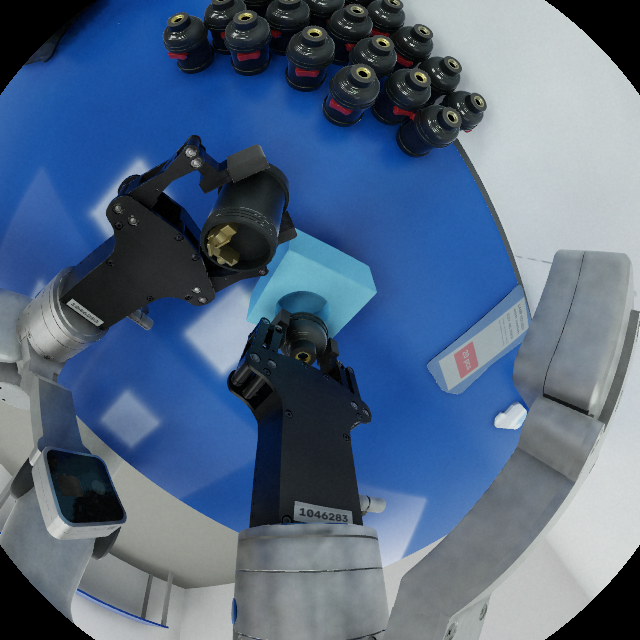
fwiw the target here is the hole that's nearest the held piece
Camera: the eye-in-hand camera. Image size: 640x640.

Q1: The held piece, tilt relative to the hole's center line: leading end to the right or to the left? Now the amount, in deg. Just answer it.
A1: 0°
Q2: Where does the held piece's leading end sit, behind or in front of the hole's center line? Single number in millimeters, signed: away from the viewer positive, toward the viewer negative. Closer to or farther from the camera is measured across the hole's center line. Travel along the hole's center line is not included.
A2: 18.6
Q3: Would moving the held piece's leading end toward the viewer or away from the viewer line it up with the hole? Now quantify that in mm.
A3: toward, 18.6 mm
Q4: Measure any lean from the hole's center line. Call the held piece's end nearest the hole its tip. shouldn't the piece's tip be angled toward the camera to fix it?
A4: yes
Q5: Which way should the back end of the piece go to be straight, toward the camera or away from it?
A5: Away from the camera, by 15°.
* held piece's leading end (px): (302, 333)
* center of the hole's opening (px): (302, 312)
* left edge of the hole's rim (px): (274, 312)
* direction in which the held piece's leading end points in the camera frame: [-0.06, -0.52, 0.85]
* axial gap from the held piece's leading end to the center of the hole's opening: 5.1 mm
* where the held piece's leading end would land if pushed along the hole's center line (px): (302, 328)
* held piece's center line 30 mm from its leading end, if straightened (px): (302, 364)
